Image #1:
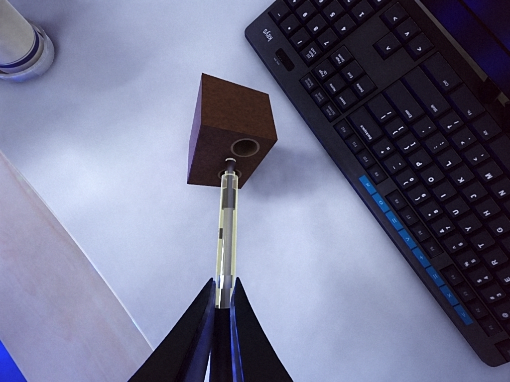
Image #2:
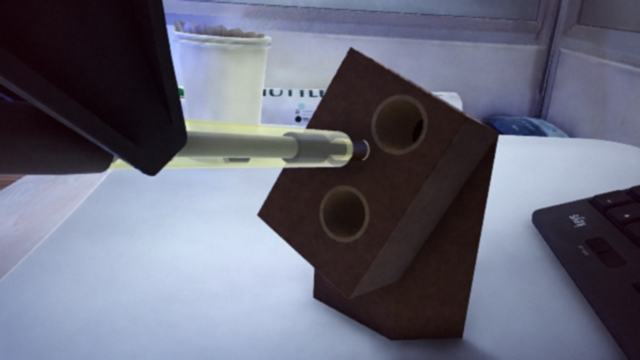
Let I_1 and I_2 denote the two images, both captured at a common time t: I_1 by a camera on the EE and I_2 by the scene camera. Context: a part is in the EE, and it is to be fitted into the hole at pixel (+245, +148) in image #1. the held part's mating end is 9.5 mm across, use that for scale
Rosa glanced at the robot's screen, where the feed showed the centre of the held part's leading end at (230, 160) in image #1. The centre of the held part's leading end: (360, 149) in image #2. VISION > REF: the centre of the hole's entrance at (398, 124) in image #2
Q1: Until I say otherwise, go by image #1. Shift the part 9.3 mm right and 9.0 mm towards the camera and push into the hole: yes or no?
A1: No. Swing the part's back end 6 degrees right and 5 degrees towards the camera, pivoting on its leading end. Then make that move, and guide it straight in.
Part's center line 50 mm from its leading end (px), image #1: (227, 244)
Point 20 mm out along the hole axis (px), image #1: (248, 178)
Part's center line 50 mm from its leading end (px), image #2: (229, 145)
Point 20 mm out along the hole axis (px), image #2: (367, 114)
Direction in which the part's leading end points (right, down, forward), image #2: [0.62, -0.03, 0.79]
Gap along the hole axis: 1.4 mm
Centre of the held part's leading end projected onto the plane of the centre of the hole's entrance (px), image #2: (363, 150)
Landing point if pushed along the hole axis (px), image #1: (230, 158)
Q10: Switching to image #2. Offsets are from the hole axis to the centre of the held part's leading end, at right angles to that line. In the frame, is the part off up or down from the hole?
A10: down
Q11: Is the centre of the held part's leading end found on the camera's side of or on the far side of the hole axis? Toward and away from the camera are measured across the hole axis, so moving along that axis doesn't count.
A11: Far side
